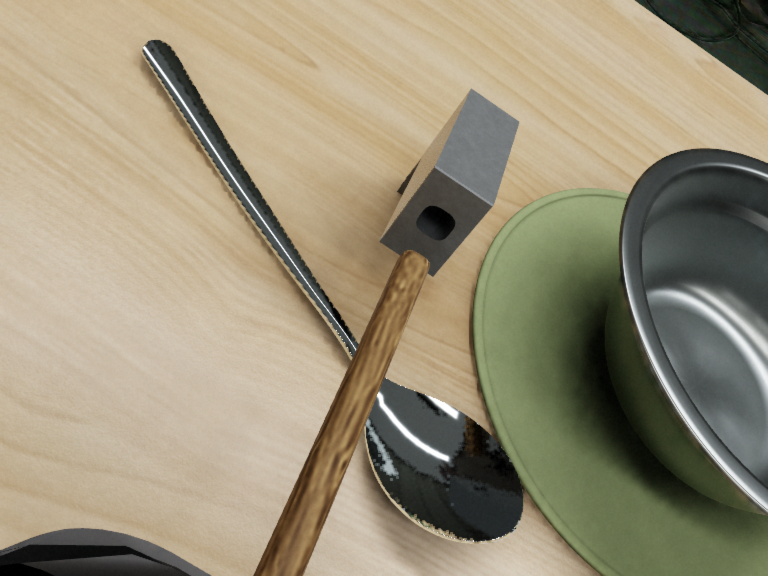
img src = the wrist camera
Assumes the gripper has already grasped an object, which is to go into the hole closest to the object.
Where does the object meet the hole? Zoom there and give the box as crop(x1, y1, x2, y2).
crop(320, 160, 560, 400)
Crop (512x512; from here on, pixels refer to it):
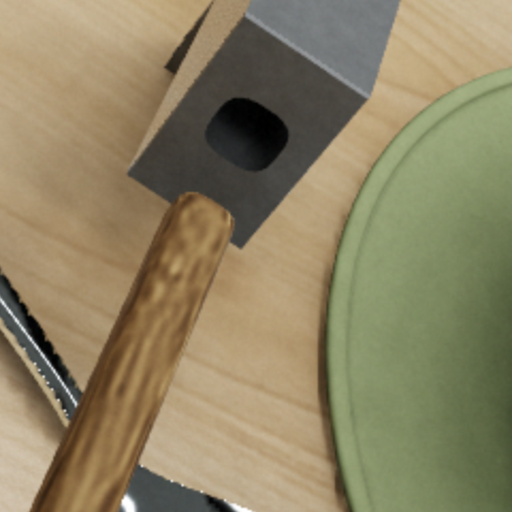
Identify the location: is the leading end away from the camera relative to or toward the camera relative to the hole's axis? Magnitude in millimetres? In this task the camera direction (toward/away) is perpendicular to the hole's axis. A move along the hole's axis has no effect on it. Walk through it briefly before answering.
Leading end at (199, 220), hole at (246, 135)
Gap along the axis ≈ 25.7 mm
Pushed straight in, it lands at (249, 103)
Its miss has a component of 29.9 px toward the camera
Scale that way ≈ 6.88 px/mm
Offset = 29.9 / 6.88 = 4.3 mm
=> toward, 4.3 mm
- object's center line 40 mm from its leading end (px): (93, 463)
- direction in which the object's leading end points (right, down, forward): [0.27, -0.57, 0.77]
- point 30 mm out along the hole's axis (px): (188, 276)
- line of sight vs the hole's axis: 34 deg
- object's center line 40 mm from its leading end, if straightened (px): (95, 466)
